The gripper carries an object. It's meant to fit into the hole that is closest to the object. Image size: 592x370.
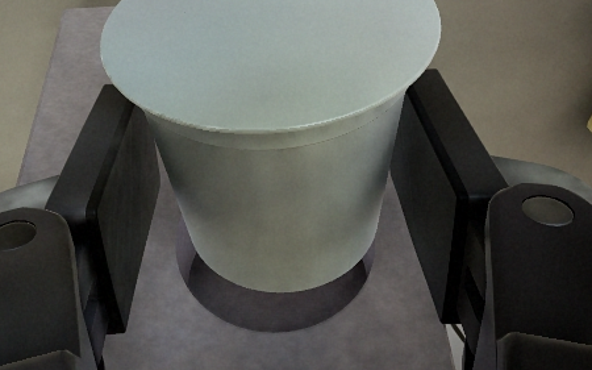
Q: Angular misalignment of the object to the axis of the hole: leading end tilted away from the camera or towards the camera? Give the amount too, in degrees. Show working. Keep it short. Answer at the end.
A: Leading end at [282, 212]
30 mm back along its center line: [273, 93]
If it were straight, that would be at [278, 111]
The difference has a component of 18.8 px away from the camera
At about 4.51 px/mm, that's 18.8 / 4.51 = 4.2 mm
Its tail end leans asin(4.2 / 30) = 8° that way, so its leading end points towards the camera
So: 8 degrees towards
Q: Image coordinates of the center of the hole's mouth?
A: [274, 236]
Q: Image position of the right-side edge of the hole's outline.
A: [374, 231]
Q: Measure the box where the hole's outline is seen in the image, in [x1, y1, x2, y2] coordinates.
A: [175, 157, 375, 332]
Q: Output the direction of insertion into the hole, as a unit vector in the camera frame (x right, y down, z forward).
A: [0.05, 0.64, 0.77]
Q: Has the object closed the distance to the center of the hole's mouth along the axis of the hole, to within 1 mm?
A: no
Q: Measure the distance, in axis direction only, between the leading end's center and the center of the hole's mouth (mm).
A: 8.7
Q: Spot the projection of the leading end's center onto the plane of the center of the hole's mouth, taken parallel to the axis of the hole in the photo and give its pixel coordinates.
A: [283, 235]
